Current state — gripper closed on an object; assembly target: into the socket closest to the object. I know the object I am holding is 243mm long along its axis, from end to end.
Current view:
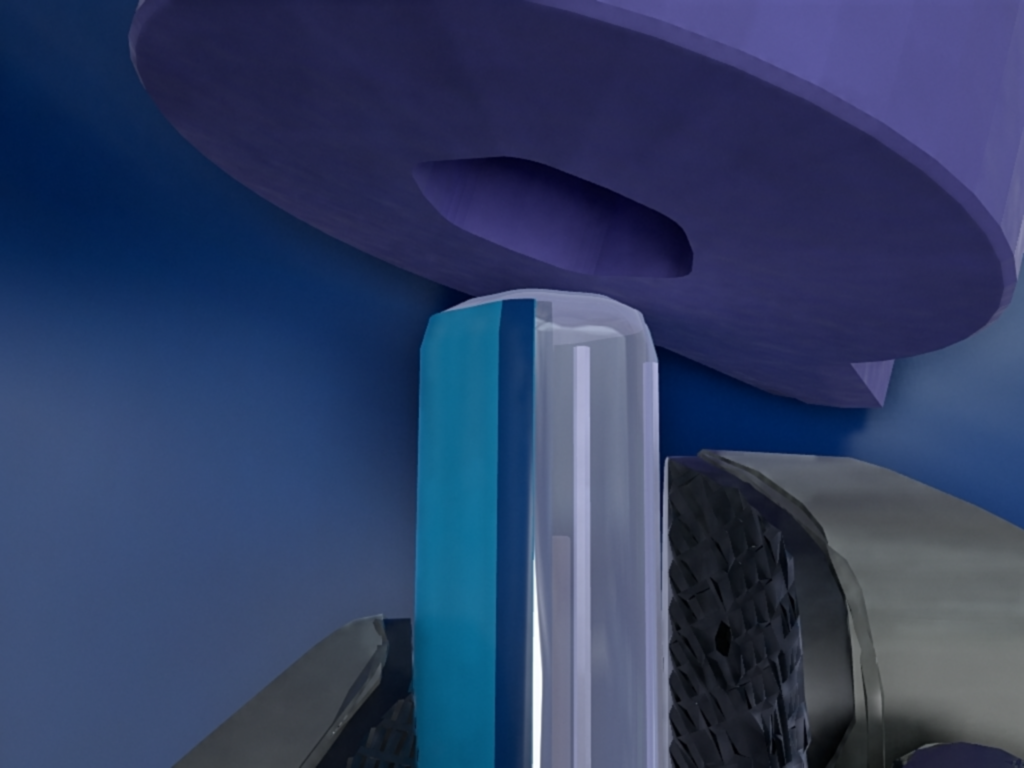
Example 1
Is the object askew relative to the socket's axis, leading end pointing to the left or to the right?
left
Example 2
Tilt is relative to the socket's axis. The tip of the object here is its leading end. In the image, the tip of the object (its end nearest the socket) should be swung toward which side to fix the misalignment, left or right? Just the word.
right
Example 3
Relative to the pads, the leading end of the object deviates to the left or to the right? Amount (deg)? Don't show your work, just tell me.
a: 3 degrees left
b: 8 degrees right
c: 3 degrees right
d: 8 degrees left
c
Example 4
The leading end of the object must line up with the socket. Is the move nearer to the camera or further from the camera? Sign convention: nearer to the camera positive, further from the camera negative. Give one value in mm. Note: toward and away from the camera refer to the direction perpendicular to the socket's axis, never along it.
14.9
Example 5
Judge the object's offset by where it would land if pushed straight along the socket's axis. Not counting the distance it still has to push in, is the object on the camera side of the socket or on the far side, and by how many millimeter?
On the far side, 14.9 mm.
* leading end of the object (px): [541, 304]
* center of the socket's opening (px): [554, 223]
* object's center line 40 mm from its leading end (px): [540, 737]
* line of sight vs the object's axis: 77 degrees
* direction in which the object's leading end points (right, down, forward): [0.01, -0.99, 0.16]
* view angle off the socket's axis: 72 degrees
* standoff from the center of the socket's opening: 3.3 mm
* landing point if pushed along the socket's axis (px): [551, 272]
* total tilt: 16 degrees
